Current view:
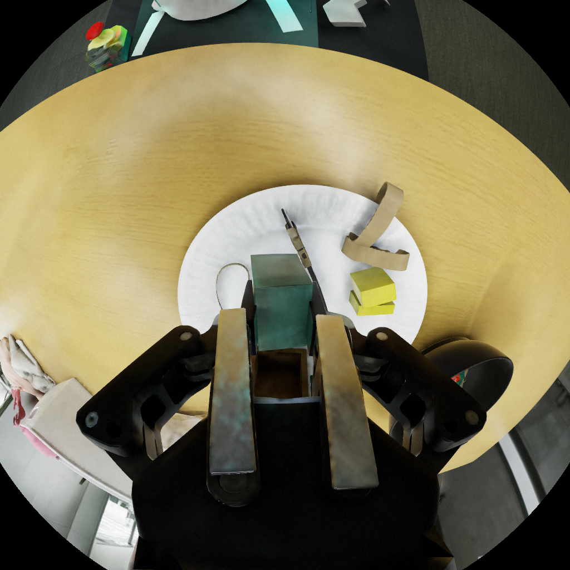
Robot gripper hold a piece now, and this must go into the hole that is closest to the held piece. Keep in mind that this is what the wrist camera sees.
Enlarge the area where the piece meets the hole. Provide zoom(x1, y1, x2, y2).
zoom(160, 270, 410, 520)
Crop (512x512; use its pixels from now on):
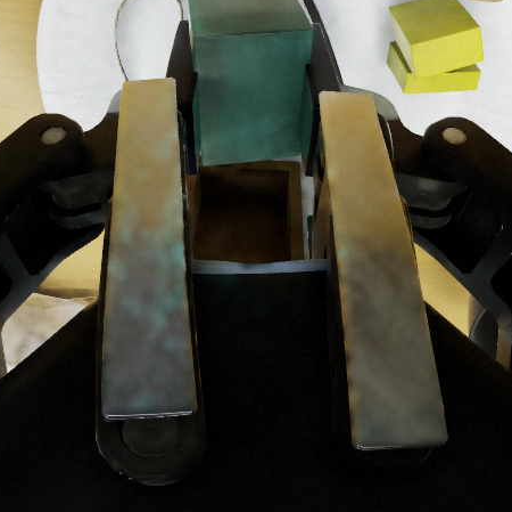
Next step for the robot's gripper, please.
Tilt the piece's tail end 3 degrees away from the camera, pivoting on its leading end. Turn it 12 degrees clockwise, as seen from its tail end. Move the piece 0.8 mm left and 22.4 mm toward the camera. Then guide it straight in.
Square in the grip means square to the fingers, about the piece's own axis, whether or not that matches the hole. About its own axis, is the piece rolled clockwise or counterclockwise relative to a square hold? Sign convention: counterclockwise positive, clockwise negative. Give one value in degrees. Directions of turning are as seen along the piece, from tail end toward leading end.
8
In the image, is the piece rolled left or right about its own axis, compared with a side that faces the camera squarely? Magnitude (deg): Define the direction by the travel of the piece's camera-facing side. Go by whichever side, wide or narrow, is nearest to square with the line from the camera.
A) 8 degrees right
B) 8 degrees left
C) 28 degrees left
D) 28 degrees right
A
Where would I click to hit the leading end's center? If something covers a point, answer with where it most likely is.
(242, 119)
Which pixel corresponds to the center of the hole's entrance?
(239, 214)
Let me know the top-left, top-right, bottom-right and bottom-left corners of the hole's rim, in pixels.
(198, 166), (289, 170), (291, 271), (178, 264)
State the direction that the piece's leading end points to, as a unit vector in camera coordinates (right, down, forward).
[-0.02, 0.87, 0.49]
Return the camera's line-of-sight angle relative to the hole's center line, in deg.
42
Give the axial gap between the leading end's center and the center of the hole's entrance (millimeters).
16.5
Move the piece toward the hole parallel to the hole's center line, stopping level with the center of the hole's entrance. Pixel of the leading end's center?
(242, 161)
